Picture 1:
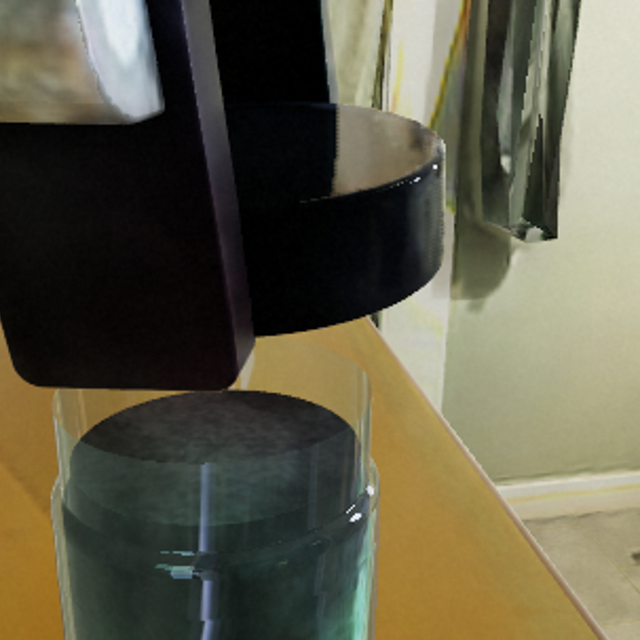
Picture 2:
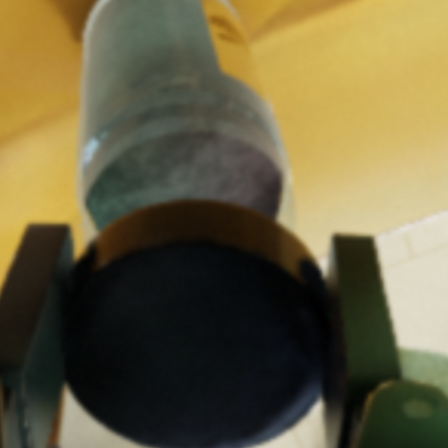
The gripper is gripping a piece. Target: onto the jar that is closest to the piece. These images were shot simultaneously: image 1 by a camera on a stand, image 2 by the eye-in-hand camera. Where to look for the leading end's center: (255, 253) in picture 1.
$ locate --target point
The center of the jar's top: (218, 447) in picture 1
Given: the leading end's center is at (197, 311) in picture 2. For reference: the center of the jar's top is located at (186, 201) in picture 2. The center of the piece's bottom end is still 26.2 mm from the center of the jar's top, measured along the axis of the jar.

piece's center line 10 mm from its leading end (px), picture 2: (195, 350)
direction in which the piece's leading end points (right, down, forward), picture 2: [0.10, -0.63, 0.77]
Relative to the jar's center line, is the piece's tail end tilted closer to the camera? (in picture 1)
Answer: yes
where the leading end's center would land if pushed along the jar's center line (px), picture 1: (258, 451)
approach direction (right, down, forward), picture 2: [-0.02, -0.65, 0.76]
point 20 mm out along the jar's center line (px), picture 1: (213, 300)
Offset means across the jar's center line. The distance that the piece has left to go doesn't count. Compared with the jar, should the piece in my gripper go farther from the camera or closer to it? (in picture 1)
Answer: It should go farther from the camera.
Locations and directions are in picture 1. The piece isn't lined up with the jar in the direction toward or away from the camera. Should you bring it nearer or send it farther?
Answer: Farther
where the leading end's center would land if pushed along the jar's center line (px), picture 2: (185, 224)
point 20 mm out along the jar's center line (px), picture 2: (195, 264)
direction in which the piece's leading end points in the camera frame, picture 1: [0.02, 0.89, 0.46]
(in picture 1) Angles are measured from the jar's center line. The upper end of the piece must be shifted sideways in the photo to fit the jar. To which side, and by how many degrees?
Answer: Right, 4°
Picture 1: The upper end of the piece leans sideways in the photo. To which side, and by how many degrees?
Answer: Left, 4°
